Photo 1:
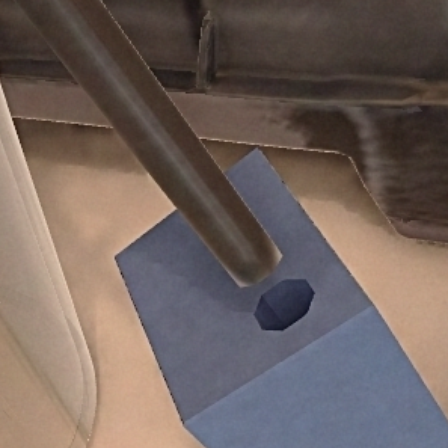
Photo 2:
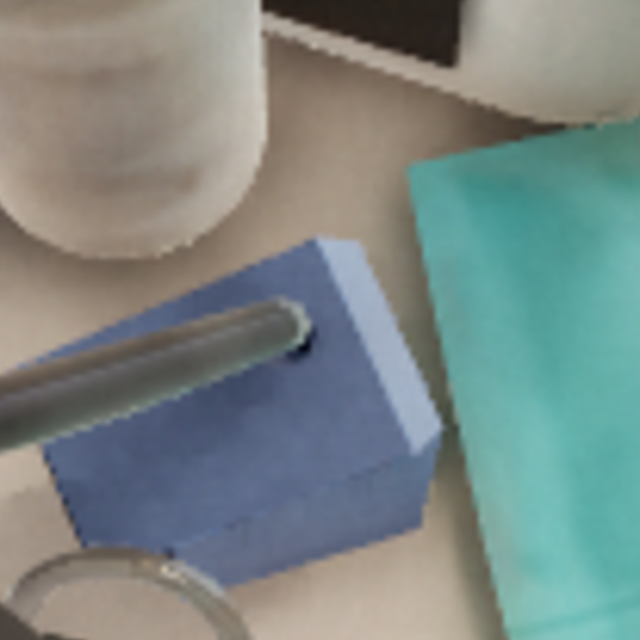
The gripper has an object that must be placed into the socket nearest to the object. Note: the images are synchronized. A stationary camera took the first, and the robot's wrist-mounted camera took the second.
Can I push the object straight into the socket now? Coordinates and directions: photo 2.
Not yet. Tilt the object's back end 11° right and 4° up in the image, pivoting on its leading end. Shift the object 1 mm left and 1 mm down in the image. Then slide it straight in.
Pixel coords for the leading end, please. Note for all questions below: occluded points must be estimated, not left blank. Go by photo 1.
[258, 267]
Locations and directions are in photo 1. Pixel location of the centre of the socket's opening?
[283, 305]
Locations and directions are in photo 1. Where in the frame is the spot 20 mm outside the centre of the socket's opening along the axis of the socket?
[193, 186]
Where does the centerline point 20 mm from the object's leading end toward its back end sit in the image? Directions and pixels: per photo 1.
[149, 113]
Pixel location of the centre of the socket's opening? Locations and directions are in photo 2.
[279, 332]
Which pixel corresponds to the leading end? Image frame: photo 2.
[280, 324]
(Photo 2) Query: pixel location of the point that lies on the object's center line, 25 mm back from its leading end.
[176, 353]
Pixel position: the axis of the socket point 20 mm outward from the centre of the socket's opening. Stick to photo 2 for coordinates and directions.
[244, 339]
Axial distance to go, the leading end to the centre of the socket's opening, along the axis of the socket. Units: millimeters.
8 mm
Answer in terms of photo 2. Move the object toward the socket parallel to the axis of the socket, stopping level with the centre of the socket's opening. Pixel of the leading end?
[293, 322]
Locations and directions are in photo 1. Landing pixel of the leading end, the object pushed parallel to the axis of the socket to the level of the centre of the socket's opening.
[292, 312]
